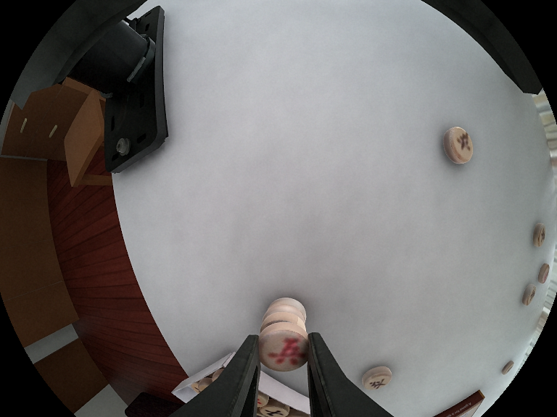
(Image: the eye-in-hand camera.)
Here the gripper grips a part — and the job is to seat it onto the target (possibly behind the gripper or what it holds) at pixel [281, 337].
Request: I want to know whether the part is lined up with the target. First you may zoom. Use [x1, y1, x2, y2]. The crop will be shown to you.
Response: [230, 290, 330, 390]
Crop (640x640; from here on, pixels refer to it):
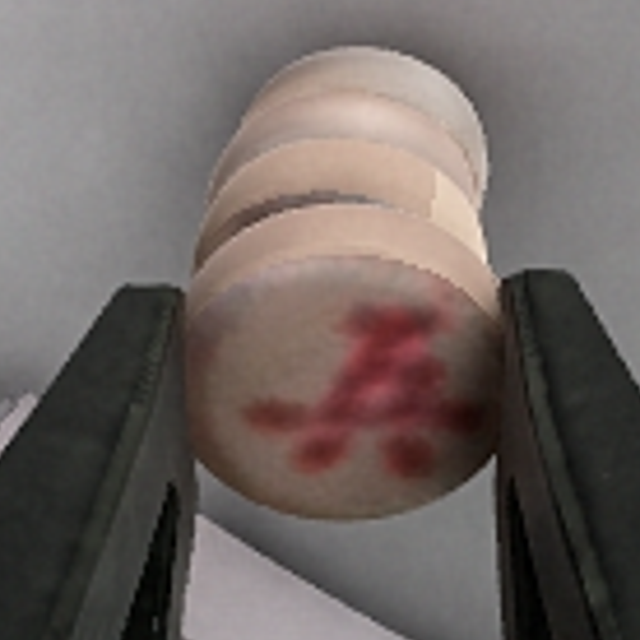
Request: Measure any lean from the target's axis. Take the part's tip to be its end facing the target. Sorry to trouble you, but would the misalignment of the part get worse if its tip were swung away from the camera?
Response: Yes
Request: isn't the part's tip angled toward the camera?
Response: no
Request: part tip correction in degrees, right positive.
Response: 4
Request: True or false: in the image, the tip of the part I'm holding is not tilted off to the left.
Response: False
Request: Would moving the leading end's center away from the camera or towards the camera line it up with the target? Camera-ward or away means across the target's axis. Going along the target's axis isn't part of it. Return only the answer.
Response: away
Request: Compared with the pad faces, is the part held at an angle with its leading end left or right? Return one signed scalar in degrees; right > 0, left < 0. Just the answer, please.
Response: 0
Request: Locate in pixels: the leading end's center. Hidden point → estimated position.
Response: (345, 336)
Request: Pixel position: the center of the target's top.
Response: (333, 305)
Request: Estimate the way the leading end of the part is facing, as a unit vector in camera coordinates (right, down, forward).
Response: [0.04, 0.14, 0.99]
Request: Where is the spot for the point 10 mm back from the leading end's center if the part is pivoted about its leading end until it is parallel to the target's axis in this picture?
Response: (329, 419)
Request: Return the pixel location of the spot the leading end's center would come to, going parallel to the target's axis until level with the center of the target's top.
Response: (359, 259)
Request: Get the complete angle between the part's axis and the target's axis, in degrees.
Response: 13°
